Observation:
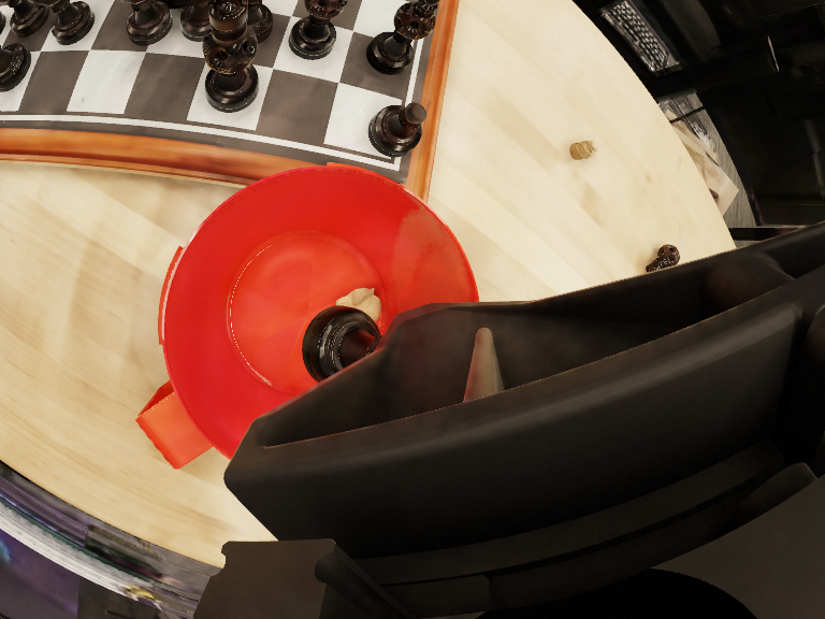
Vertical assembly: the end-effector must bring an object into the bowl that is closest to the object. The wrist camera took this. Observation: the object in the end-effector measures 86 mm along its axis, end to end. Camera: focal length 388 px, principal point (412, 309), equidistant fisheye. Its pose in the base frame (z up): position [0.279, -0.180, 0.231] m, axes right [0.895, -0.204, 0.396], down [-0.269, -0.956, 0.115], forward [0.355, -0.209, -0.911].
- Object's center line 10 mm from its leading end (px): (353, 350)
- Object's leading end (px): (338, 346)
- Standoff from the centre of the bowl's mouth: 10.8 mm
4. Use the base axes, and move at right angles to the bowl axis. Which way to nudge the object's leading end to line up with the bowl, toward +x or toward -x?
+x
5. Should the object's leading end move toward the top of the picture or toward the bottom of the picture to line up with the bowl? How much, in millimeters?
Up, 1.2 mm
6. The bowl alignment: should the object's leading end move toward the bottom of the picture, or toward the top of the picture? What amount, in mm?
Up, 1.2 mm
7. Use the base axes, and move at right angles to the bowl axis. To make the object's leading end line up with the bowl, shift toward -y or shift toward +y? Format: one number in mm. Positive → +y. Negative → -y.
1.0
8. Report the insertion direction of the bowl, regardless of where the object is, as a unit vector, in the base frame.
[0.00, 0.00, -1.00]
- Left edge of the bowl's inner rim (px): (165, 348)
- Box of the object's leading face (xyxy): [301, 305, 371, 387]
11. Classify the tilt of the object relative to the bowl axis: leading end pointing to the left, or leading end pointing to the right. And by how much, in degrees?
Left, 20°
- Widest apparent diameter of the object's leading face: 83 px
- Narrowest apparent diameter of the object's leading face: 69 px
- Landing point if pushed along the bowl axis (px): (332, 341)
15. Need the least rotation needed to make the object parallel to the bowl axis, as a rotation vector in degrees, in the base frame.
[-2, -20, 0]
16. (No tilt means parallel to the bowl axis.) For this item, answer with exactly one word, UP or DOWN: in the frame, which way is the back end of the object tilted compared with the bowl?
UP
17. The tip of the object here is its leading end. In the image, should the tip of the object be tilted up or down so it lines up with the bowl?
up
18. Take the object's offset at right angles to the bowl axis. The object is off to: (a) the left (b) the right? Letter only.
a
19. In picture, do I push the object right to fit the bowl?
Yes
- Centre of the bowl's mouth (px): (334, 338)
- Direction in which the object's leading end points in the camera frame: [-0.69, -0.04, 0.72]
